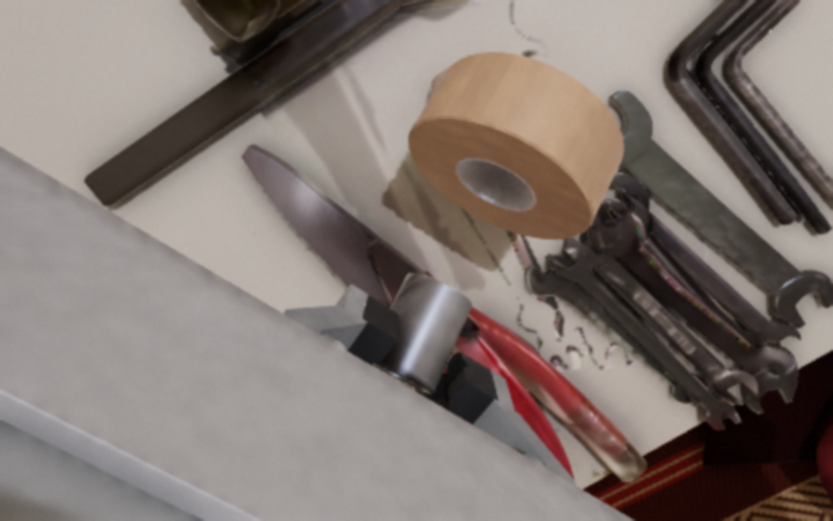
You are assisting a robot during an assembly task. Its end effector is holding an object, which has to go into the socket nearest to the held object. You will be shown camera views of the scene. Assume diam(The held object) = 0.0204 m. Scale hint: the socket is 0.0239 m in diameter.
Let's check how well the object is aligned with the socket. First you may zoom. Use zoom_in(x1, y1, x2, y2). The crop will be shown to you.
zoom_in(270, 80, 630, 440)
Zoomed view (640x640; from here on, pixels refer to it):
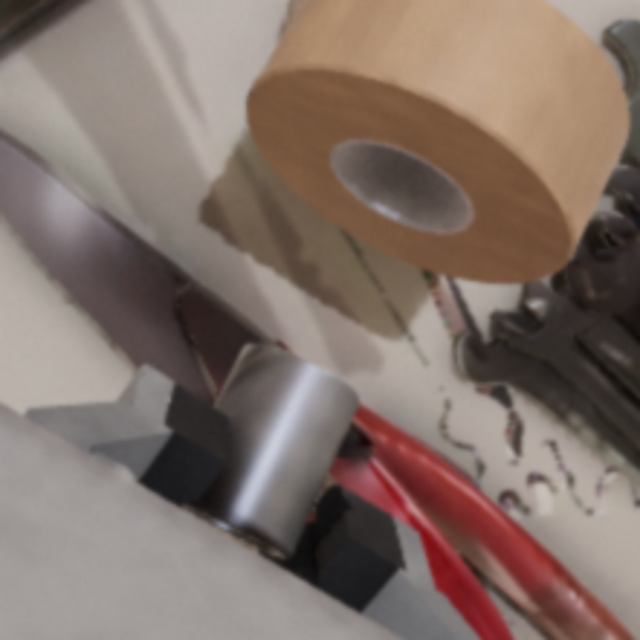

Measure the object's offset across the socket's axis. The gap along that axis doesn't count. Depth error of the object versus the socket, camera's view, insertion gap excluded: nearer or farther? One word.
farther

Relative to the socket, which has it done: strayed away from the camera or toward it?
away

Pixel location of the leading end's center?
(302, 372)

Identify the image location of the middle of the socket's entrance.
(400, 188)

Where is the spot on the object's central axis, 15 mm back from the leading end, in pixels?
(261, 460)

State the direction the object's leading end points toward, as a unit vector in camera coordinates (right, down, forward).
[0.43, -0.87, 0.25]

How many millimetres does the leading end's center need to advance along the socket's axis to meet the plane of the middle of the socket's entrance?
34.5 mm

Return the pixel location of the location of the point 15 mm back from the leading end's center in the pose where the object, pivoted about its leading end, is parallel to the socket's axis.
(256, 457)

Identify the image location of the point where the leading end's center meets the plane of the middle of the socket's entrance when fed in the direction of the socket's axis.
(398, 194)
